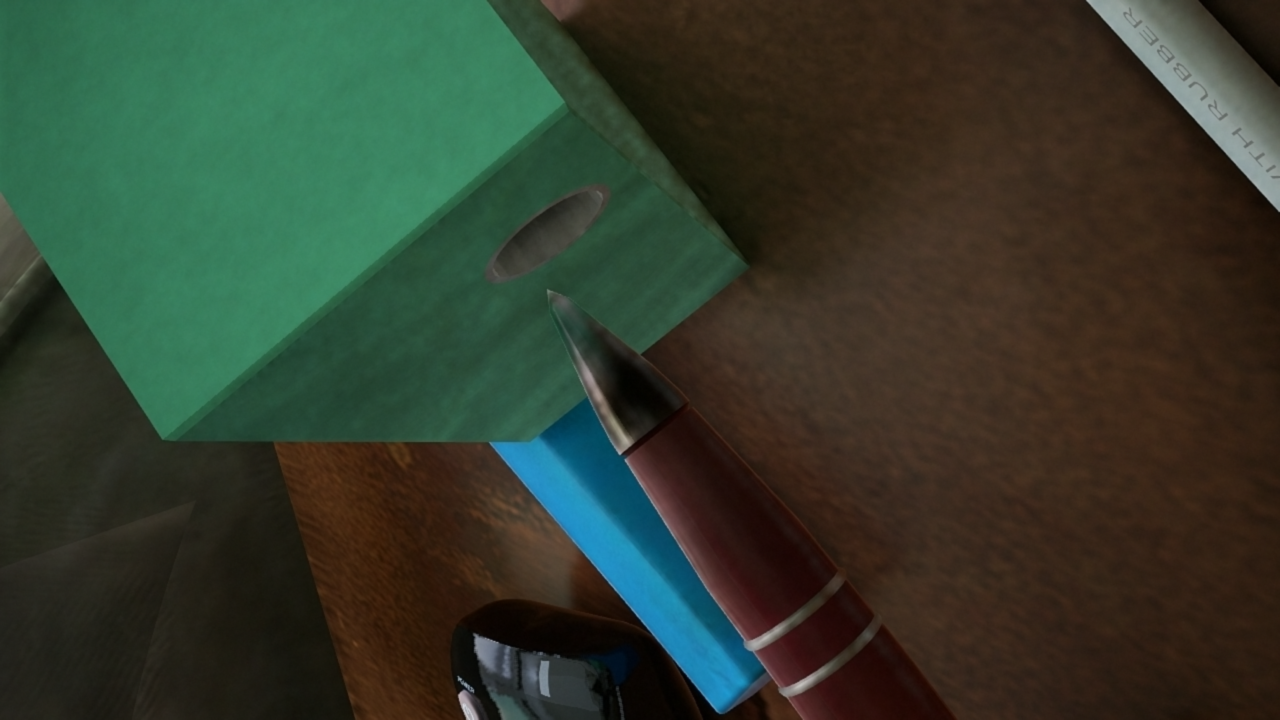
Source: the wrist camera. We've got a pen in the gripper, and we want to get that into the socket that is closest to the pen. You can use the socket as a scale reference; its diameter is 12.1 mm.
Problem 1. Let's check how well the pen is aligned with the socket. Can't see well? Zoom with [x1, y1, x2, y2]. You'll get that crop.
[430, 170, 890, 630]
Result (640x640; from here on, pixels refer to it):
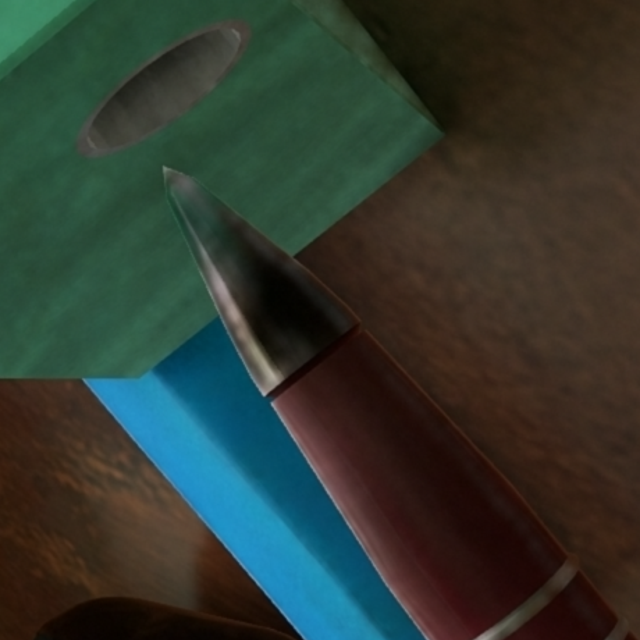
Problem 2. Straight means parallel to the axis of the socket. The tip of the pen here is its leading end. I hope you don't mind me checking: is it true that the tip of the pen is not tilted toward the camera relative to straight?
No
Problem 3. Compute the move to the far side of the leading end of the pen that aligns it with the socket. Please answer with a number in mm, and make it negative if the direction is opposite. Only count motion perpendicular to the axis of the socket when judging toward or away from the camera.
-4.6
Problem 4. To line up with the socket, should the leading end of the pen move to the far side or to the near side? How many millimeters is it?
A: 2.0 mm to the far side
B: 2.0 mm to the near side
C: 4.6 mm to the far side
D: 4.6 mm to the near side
D
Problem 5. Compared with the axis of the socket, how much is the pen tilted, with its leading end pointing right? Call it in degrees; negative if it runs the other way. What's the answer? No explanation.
-1.1
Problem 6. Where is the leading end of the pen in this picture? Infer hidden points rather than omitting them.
(162,165)
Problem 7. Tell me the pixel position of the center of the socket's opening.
(164,89)
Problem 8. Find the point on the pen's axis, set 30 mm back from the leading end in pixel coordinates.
(439,522)
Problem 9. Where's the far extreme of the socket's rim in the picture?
(179,112)
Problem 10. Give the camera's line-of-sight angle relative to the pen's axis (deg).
81.1°
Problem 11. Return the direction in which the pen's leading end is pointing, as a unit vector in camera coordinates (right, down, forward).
[-0.61, -0.79, 0.07]
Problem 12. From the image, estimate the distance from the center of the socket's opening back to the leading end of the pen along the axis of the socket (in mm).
2.7 mm
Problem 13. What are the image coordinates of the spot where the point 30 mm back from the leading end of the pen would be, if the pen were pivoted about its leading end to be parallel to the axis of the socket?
(432,529)
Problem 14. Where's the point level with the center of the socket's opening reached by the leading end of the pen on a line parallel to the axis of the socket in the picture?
(139,134)
